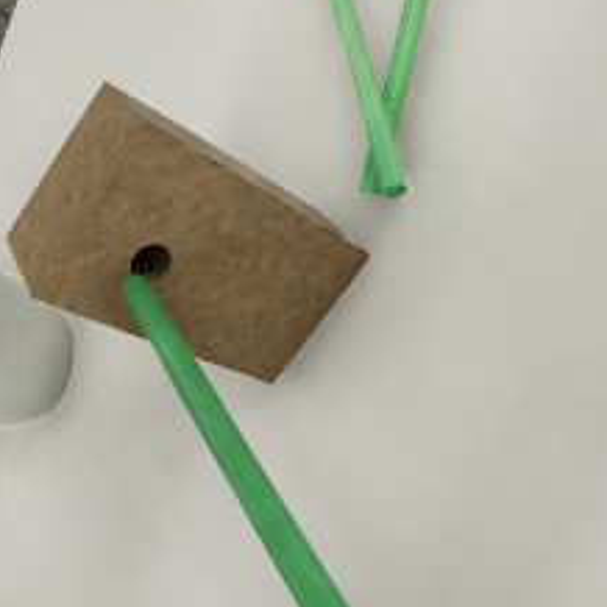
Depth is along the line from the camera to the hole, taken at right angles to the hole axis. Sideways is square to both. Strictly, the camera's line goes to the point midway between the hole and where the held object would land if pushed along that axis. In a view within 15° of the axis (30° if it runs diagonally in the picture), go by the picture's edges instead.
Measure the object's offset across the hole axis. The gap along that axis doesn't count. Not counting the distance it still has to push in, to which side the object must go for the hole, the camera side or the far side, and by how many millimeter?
To the camera side, 3 mm.
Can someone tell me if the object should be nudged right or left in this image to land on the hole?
It should be nudged right.
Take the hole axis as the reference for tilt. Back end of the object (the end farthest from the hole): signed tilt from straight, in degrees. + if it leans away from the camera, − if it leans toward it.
-2°
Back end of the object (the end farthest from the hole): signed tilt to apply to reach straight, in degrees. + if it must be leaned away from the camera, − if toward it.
2°
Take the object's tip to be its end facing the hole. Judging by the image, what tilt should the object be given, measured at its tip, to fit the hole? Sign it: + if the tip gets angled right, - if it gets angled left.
-2°
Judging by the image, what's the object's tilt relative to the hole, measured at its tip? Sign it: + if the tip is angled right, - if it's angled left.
2°
